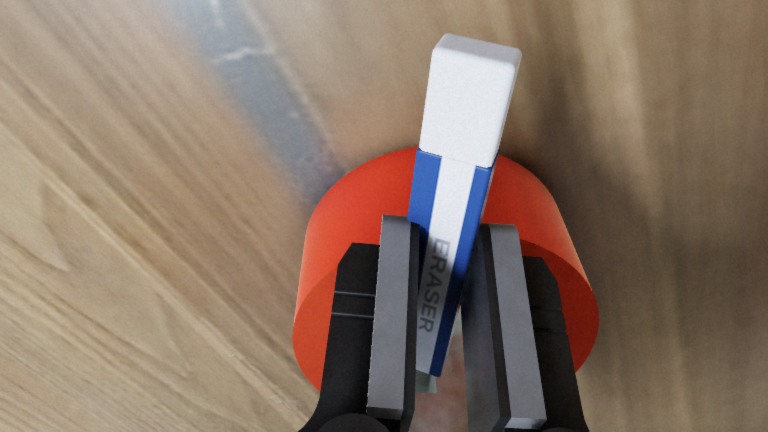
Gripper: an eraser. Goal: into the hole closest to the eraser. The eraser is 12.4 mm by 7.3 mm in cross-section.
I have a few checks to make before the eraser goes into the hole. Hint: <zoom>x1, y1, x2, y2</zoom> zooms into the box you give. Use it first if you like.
<zoom>290, 200, 500, 410</zoom>
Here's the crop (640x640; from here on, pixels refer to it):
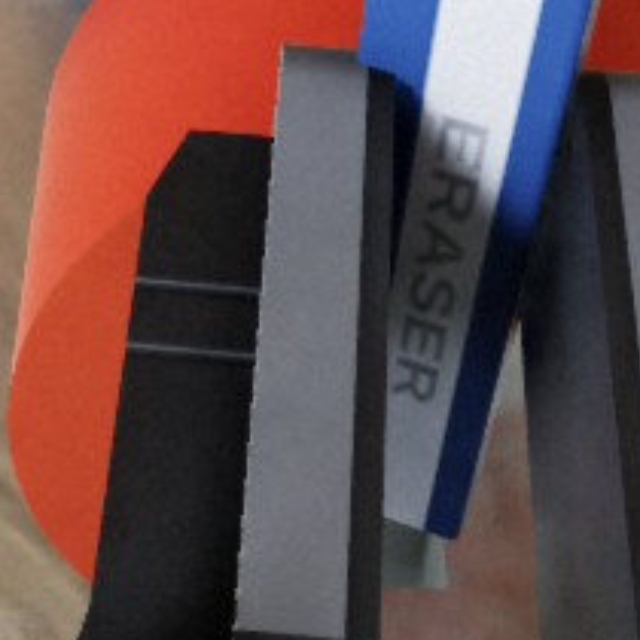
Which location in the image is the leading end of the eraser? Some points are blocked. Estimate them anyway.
(390, 478)
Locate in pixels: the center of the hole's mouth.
(358, 539)
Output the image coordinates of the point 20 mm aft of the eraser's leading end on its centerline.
(424, 305)
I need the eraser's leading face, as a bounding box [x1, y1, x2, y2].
[296, 415, 482, 546]
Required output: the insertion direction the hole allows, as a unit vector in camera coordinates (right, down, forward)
[-0.08, 0.77, 0.63]
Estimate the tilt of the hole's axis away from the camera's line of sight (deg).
36
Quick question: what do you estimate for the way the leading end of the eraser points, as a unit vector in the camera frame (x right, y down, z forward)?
[-0.07, 0.75, 0.66]
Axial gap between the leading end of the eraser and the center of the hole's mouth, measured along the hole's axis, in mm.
7.8 mm
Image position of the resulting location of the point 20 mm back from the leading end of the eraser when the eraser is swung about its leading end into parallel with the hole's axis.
(425, 296)
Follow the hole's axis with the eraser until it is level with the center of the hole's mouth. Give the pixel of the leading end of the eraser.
(378, 540)
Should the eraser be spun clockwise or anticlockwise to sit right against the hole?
anticlockwise
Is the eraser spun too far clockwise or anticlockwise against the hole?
clockwise
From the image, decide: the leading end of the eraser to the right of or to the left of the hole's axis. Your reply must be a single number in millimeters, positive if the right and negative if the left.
1.5
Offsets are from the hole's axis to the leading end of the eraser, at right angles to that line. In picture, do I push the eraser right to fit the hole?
No
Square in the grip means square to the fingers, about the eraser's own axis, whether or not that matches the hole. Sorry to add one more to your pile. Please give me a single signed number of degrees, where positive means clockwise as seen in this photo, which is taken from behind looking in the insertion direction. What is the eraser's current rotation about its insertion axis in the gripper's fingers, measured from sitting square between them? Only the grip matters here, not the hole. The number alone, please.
18
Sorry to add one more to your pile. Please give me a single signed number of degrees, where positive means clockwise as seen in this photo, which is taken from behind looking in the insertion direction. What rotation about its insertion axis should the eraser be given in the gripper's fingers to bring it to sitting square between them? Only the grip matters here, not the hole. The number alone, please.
-18
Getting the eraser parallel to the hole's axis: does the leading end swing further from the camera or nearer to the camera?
nearer
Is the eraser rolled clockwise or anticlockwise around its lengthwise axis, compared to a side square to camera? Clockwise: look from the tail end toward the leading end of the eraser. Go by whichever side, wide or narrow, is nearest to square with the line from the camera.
clockwise
